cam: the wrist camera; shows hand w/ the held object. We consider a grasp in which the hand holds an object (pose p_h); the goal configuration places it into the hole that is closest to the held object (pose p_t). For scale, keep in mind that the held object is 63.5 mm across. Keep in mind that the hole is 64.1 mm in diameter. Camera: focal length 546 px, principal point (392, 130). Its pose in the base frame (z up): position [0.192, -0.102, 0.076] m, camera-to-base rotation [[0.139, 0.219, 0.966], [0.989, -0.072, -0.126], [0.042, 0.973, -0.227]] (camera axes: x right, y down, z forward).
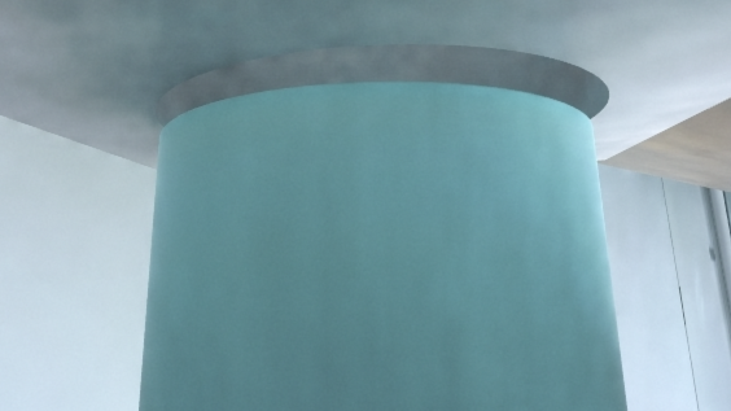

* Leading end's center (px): (378, 147)
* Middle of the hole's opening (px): (384, 125)
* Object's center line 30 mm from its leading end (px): (383, 351)
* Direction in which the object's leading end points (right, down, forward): [-0.03, -0.97, 0.24]
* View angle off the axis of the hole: 76 degrees
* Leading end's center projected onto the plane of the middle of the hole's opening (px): (378, 130)
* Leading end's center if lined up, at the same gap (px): (385, 143)
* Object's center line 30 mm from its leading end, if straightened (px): (386, 351)
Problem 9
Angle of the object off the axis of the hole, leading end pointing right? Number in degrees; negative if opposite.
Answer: 1
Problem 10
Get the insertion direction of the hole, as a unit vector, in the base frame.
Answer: [0.00, 0.00, -1.00]
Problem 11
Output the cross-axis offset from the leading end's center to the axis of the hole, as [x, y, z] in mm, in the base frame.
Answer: [-3.2, 1.5, 0.0]
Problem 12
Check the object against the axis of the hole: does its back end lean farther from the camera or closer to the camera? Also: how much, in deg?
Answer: Closer, 1 degree
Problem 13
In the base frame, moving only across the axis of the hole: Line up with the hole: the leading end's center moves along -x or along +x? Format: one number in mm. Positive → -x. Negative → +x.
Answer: 3.2
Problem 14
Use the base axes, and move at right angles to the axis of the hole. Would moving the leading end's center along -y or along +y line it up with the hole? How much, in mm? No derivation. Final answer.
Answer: +y, 1.5 mm
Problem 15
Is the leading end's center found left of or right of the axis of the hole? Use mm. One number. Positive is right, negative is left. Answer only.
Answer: -1.0
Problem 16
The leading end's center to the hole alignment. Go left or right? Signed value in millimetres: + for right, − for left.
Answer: 1.0
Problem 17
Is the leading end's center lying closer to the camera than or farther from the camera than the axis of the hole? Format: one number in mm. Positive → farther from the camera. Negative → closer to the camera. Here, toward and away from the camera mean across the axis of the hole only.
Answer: 3.4
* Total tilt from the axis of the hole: 1 degree
